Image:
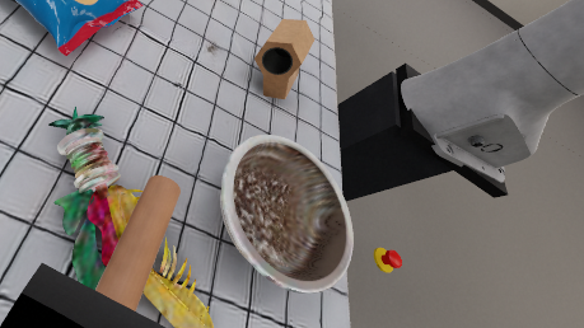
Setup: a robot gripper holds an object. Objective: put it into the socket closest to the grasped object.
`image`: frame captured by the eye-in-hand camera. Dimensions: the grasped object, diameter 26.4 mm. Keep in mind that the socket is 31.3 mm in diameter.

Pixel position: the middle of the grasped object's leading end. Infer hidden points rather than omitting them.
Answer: (164,185)
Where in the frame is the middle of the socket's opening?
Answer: (276,61)
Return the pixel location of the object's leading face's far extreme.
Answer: (160,193)
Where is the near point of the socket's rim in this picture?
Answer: (284,50)
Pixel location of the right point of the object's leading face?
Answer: (180,193)
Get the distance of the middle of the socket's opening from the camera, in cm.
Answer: 37.5 cm
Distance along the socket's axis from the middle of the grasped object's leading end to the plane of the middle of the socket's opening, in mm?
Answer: Unclear at this size: probably 208 to 246 mm. A closer look would help.
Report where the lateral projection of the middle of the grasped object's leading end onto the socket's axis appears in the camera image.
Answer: (187,201)
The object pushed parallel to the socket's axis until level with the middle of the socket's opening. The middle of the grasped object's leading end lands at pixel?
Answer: (260,53)
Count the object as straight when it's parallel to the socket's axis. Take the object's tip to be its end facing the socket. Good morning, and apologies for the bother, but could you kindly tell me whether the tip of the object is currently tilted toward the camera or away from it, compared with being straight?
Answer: Away
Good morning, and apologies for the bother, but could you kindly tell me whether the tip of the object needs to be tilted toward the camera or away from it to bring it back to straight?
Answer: Toward
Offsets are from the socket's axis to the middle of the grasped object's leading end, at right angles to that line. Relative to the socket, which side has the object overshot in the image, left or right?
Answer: Left
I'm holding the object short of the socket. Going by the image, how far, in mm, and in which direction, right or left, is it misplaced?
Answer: 20.8 mm, left
